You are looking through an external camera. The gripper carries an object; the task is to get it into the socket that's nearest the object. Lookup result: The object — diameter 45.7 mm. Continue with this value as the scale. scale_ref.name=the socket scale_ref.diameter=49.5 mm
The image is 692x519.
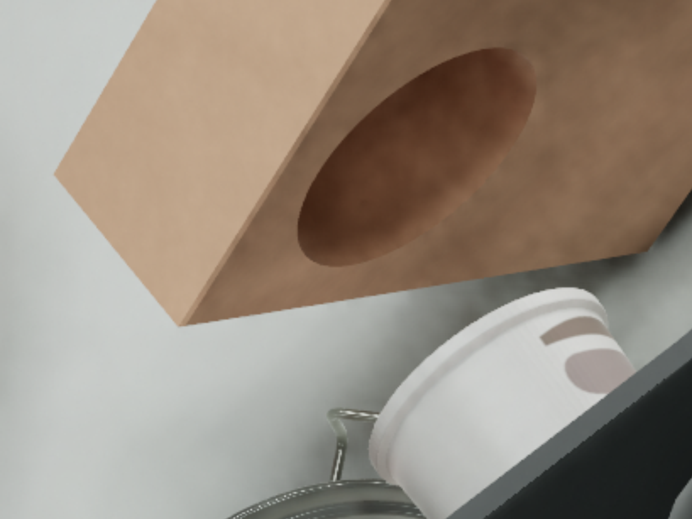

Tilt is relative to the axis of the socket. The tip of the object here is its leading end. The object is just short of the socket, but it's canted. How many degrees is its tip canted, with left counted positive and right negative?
-3°

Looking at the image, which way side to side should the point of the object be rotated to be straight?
Left

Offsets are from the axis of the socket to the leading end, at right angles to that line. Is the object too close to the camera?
No.

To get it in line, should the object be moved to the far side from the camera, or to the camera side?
To the camera side, 4.9 mm.

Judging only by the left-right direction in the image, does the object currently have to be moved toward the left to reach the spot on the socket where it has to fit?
No
